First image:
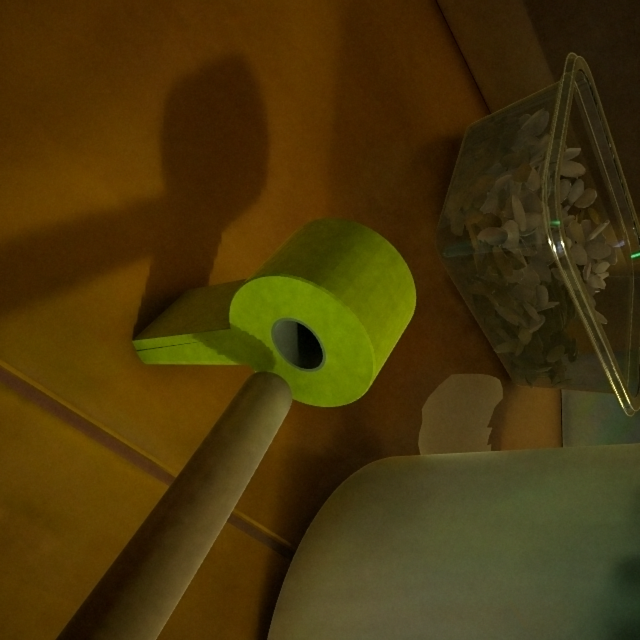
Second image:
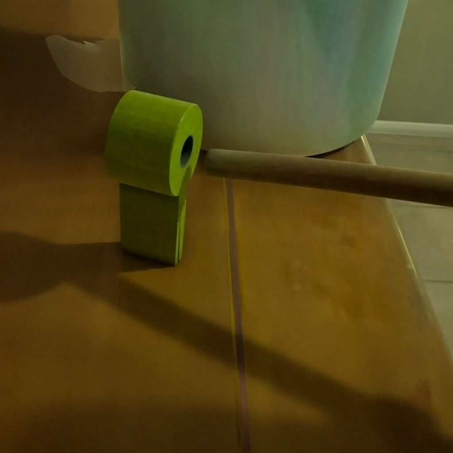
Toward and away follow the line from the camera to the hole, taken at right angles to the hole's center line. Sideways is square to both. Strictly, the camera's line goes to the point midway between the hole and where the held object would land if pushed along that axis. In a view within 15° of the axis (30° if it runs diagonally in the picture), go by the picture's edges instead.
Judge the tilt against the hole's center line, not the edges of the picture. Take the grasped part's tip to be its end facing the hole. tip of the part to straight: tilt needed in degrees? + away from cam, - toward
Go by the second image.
-9°
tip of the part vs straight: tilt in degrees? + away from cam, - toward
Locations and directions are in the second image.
+9°
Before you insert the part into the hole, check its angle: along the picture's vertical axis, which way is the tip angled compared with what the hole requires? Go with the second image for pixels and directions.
Down
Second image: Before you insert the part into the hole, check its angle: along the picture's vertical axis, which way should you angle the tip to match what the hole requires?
Up
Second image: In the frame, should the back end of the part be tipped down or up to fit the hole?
down
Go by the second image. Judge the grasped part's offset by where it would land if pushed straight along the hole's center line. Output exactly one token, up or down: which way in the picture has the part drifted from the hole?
down
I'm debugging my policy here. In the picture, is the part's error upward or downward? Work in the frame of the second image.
Downward
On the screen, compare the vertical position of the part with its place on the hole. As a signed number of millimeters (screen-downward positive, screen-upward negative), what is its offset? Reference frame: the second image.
+2.4 mm
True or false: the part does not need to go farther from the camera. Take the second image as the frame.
True
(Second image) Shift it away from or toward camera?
Toward
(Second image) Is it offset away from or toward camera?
Away
